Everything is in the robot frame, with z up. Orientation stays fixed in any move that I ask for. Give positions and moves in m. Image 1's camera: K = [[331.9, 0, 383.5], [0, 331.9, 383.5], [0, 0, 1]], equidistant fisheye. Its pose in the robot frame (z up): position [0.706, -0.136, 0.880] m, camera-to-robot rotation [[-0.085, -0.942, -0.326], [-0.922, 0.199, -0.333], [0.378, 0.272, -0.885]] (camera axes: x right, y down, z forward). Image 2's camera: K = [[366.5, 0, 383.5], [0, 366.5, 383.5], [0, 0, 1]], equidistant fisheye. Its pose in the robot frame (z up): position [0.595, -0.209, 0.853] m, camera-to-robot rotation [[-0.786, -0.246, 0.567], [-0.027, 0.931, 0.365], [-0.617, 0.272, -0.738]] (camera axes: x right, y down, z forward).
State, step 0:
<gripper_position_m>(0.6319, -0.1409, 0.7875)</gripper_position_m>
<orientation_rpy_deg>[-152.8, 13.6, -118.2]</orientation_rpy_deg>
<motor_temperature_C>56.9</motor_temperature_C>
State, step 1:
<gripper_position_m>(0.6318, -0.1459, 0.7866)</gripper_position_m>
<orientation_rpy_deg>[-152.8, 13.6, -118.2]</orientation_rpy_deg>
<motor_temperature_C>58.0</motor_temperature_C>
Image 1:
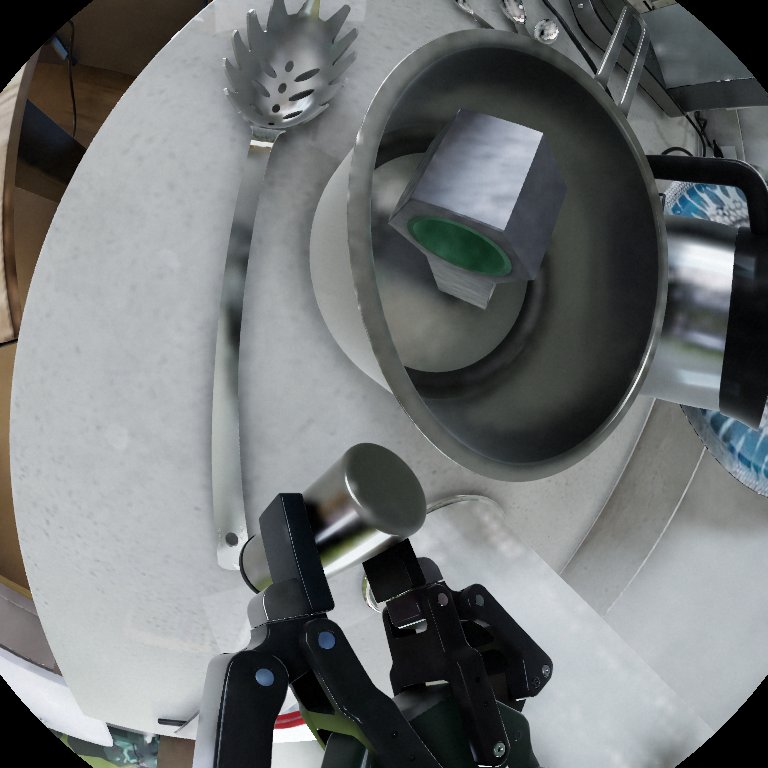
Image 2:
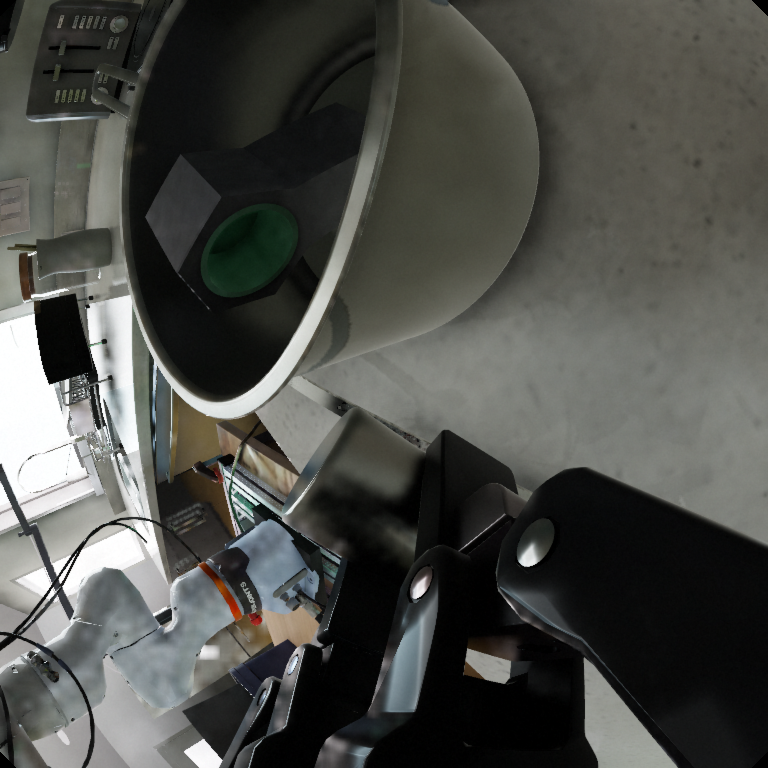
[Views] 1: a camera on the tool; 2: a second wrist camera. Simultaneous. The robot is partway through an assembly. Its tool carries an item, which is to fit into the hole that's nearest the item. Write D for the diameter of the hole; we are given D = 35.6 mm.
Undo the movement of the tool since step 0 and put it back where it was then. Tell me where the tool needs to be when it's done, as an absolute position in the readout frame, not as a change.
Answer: (0.6319, -0.1409, 0.7875)
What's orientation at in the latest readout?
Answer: [-152.8, 13.6, -118.2]
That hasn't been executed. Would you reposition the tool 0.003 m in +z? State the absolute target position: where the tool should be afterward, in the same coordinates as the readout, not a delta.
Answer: (0.6318, -0.1459, 0.7896)
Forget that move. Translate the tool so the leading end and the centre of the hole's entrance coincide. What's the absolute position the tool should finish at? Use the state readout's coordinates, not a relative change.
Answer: (0.6966, -0.1904, 0.7588)
